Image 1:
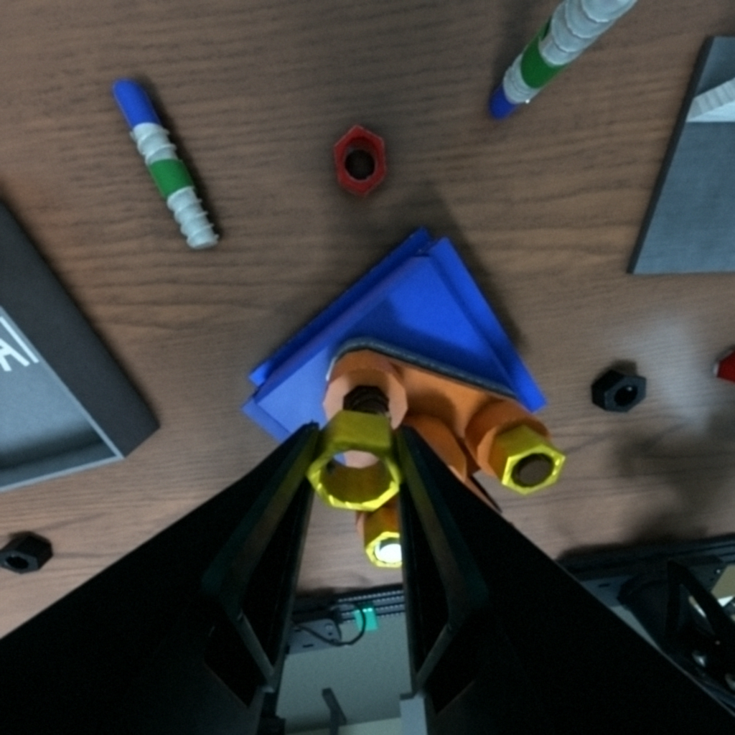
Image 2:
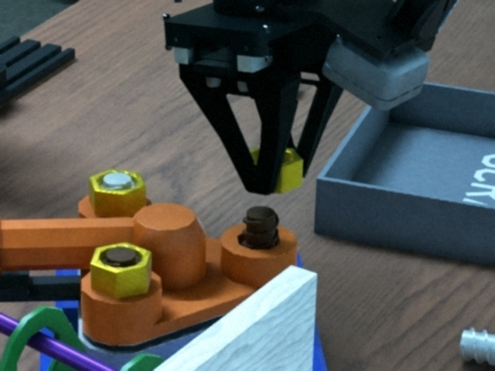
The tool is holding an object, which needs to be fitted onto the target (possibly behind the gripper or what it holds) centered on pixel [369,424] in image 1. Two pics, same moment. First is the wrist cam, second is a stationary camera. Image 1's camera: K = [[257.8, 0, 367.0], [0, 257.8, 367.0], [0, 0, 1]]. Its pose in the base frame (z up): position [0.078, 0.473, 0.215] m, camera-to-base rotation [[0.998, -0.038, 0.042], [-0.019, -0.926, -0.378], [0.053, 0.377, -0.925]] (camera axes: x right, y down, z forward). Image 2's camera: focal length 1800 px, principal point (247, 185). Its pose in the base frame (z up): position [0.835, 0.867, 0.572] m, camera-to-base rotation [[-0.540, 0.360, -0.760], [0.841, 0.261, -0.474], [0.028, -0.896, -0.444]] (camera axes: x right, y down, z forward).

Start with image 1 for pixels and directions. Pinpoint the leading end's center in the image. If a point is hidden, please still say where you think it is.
(357, 444)

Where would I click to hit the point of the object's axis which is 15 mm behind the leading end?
(355, 476)

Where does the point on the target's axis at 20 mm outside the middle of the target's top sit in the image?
(372, 455)

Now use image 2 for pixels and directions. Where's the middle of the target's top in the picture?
(261, 212)

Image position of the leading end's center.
(271, 183)

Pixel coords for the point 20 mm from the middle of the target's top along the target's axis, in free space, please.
(262, 179)

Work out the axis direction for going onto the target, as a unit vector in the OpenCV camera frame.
[-0.03, 0.90, 0.44]

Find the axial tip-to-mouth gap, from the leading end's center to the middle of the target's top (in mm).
16 mm

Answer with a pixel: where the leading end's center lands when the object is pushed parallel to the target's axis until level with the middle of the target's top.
(270, 209)

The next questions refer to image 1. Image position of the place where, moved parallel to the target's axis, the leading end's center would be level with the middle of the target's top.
(357, 419)

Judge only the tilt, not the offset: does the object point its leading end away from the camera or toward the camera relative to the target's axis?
toward

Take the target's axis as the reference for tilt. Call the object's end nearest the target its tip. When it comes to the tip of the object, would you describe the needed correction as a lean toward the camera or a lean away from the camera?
Away

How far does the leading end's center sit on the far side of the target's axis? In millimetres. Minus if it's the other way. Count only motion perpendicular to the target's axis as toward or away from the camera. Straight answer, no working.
-3

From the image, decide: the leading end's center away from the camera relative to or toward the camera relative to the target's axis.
toward

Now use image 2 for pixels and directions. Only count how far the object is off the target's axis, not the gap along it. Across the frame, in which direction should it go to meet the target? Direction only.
left
